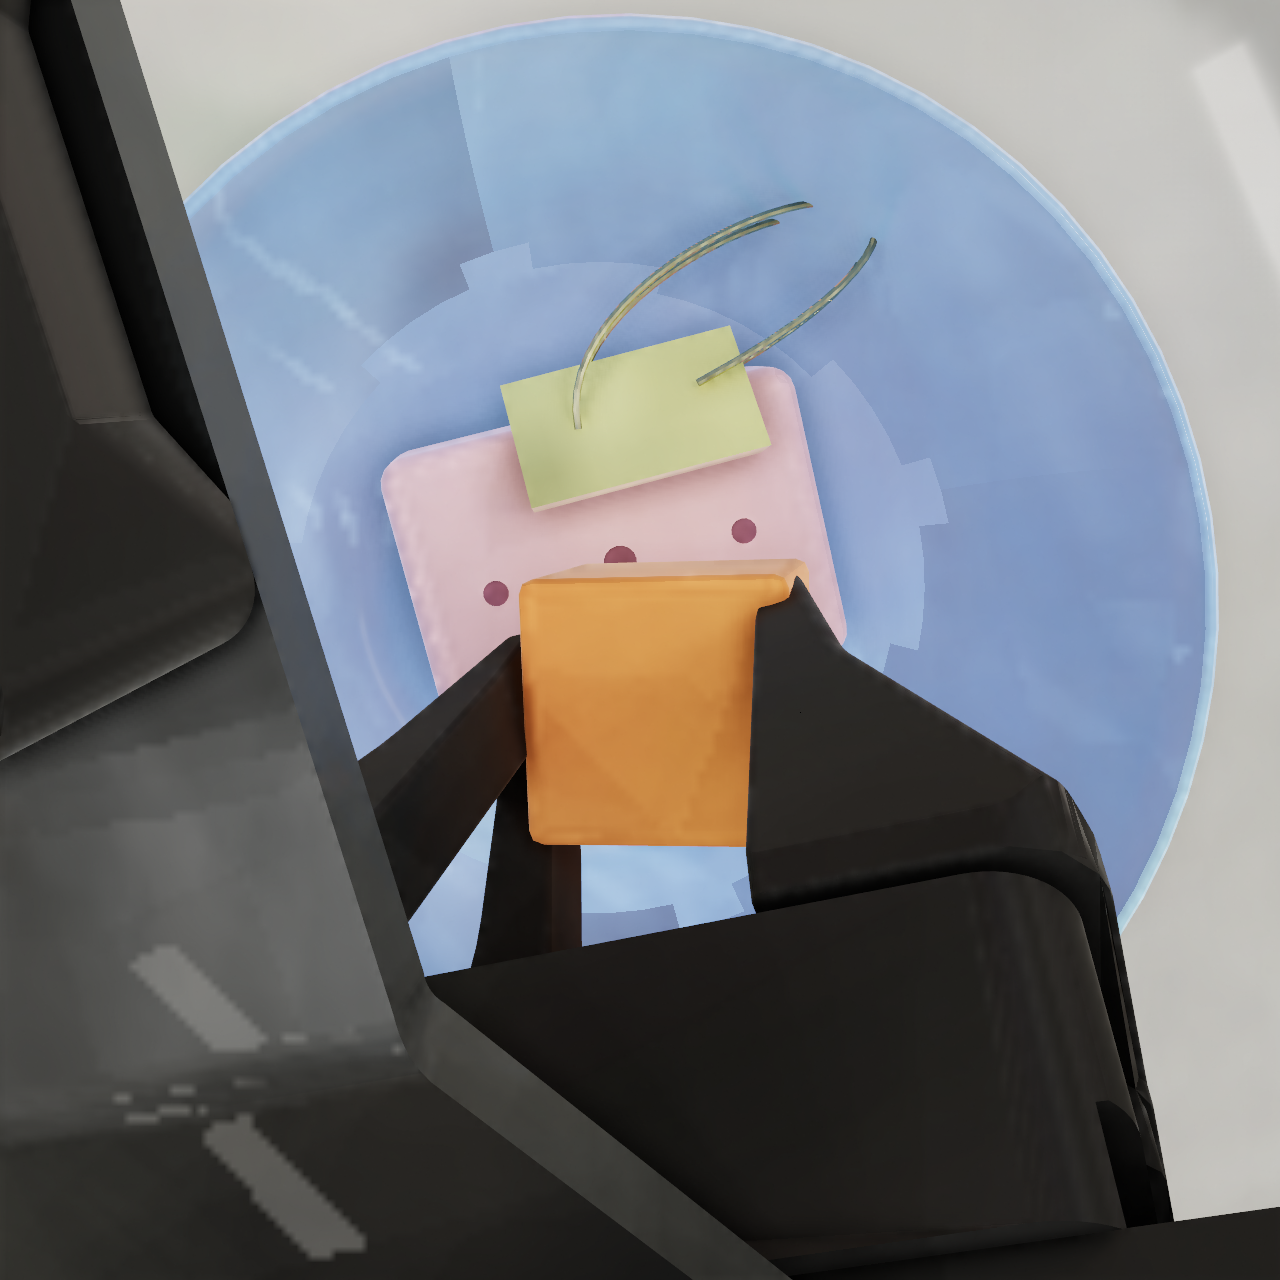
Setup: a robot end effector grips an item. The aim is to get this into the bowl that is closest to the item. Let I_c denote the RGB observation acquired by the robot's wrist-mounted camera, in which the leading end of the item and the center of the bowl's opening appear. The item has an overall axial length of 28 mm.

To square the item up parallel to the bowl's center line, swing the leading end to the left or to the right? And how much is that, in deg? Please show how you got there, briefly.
Leading end at [695, 676]
20 mm back along its center line: [666, 703]
If it were straight, that would be at [721, 707]
The difference has a component of 54.3 px to the left
At about 9.38 px/mm, that's 54.3 / 9.38 = 5.8 mm
Its back end leans asin(5.8 / 20) = 17° that way, so its leading end points to the right
=> 17° left

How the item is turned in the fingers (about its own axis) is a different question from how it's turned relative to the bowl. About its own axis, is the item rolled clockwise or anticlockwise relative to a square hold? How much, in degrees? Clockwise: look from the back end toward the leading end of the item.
12° clockwise

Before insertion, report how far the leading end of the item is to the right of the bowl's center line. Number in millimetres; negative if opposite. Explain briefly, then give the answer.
Leading end at [695, 676], bowl at [640, 647]
Gap along the axis ≈ 6.8 mm
Pushed straight in, it lands at [687, 667]
Its miss has a component of 47.0 px to the right
Scale that way ≈ 8.09 px/mm
Offset = 47.0 / 8.09 = 5.8 mm
=> 5.8

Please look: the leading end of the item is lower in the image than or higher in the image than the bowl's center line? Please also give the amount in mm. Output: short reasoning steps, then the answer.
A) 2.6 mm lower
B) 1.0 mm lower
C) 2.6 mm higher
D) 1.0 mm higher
Leading end at [695, 676], bowl at [640, 647]
Gap along the axis ≈ 6.8 mm
Pushed straight in, it lands at [687, 667]
Its miss has a component of 21.1 px toward the bottom of the picture
Scale that way ≈ 8.05 px/mm
Offset = 21.1 / 8.05 = 2.6 mm
=> A

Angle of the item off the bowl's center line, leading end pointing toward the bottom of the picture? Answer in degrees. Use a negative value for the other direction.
1

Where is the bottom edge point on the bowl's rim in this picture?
[640, 1201]

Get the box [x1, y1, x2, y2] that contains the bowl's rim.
[30, 33, 1202, 1201]

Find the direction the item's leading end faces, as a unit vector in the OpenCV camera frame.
[0.19, -0.11, 0.97]

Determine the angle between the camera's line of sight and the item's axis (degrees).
12

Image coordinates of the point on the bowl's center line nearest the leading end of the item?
[646, 655]

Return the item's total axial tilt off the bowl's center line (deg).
17
